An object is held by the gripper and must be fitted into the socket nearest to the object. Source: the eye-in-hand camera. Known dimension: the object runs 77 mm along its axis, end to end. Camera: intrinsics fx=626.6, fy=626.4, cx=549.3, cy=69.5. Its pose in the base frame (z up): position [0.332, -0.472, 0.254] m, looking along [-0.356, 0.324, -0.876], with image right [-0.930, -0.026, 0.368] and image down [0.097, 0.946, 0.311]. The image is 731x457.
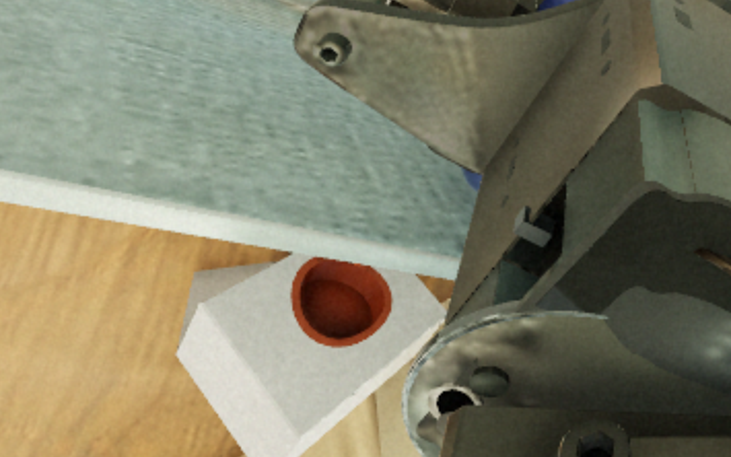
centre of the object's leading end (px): [478, 189]
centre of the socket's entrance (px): [342, 297]
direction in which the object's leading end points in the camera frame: [-0.53, 0.82, 0.23]
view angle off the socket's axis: 35°
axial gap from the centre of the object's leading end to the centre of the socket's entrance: 77.5 mm
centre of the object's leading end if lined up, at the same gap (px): [441, 149]
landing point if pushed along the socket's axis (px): [371, 333]

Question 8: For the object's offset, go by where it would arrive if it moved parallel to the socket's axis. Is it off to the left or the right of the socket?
right

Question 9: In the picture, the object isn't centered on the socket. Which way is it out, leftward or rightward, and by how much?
Rightward, 14.6 mm

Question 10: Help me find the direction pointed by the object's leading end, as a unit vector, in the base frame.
[0.49, 0.86, -0.14]

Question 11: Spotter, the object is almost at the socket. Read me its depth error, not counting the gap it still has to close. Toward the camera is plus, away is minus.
+4.9 mm

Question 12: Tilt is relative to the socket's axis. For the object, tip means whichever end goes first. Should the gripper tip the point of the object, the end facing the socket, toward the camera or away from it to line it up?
Away from it

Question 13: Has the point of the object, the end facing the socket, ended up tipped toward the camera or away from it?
Toward the camera

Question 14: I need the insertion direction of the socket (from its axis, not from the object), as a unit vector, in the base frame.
[0.37, 0.84, -0.39]

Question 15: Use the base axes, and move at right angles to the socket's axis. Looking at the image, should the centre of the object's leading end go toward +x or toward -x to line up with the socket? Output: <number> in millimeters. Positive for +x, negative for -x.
7.6

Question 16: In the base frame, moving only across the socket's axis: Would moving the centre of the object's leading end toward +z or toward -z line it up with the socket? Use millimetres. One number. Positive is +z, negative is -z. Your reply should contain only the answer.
-10.6
